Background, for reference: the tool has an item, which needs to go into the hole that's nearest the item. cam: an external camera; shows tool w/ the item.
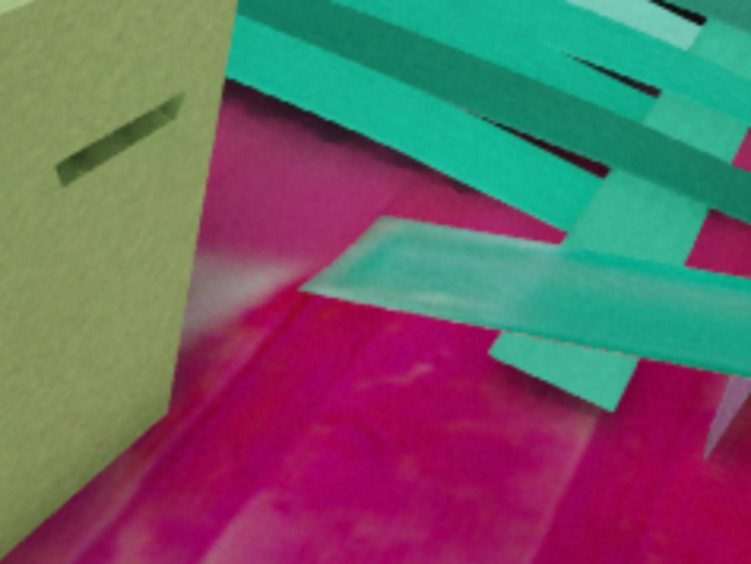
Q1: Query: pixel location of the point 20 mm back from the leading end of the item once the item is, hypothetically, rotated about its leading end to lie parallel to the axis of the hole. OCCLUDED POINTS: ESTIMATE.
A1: [530, 332]

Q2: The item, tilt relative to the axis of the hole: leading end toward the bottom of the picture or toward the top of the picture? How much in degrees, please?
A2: 11° down

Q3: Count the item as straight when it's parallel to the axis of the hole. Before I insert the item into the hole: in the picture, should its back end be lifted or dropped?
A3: Dropped

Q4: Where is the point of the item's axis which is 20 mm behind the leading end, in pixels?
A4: [534, 289]

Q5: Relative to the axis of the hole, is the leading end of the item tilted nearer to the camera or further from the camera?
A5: Further

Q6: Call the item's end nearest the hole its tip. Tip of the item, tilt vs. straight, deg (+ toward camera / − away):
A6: -10°

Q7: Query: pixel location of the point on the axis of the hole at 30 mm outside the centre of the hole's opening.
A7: [428, 265]

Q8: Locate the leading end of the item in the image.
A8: [339, 252]

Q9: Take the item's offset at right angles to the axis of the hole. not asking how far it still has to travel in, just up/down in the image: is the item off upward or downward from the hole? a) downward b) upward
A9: a

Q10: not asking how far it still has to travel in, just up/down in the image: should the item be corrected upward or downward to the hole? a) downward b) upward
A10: b

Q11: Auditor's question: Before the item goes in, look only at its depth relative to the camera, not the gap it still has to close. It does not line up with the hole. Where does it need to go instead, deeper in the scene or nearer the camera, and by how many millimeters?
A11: Nearer the camera, 12 mm

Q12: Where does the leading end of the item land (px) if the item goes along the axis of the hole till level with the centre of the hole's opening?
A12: [171, 182]

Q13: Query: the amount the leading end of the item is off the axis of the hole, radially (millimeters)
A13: 12
